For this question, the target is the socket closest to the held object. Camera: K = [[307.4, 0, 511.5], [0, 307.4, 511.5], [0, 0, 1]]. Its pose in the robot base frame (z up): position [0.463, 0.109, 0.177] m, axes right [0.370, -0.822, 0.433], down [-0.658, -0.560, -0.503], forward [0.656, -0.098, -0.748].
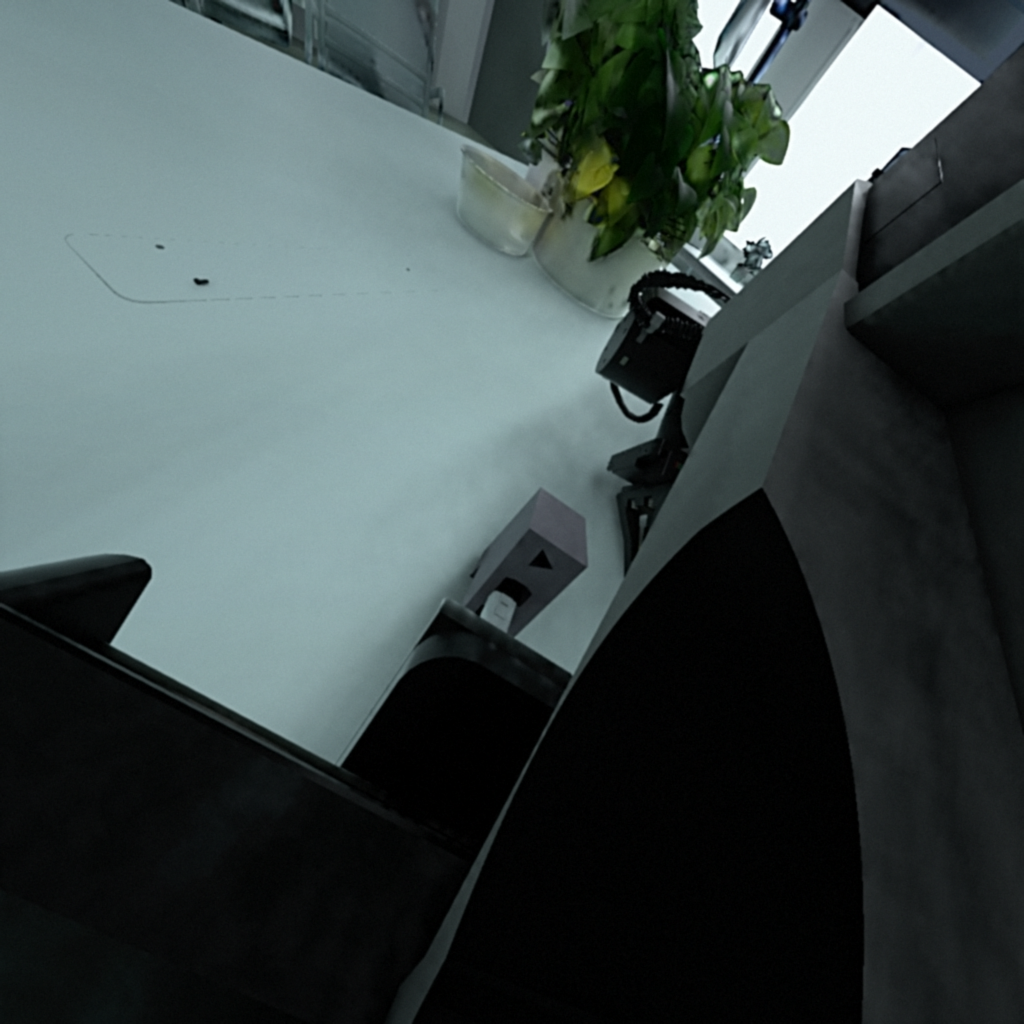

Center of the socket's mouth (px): (513, 591)
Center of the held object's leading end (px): (502, 600)
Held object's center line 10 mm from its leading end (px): (494, 620)
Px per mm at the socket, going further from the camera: 1.8
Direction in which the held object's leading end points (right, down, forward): [0.29, -0.58, 0.76]
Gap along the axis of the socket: 3.6 mm
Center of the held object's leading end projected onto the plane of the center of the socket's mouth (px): (504, 594)
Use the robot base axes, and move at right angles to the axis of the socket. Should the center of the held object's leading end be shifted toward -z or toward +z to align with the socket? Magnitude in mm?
+z, 3.6 mm
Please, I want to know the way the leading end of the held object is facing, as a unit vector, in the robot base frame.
[0.99, 0.01, -0.15]
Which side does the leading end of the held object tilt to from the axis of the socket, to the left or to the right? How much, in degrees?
Right, 4 deg
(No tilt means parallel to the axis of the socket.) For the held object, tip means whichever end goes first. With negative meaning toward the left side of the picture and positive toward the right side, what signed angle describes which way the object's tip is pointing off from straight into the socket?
+4°
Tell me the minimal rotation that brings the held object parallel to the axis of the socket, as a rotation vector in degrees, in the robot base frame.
[0, 13, -1]
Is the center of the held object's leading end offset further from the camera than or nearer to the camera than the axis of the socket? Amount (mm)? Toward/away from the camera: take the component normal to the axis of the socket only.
Further, 2.9 mm
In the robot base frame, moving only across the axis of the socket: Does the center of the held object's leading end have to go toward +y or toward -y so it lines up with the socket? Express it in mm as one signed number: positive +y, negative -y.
-2.2
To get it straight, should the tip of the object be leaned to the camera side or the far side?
Lean it 12° to the far side.
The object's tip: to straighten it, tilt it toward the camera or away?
Away, by 12°.
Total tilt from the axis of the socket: 13 deg
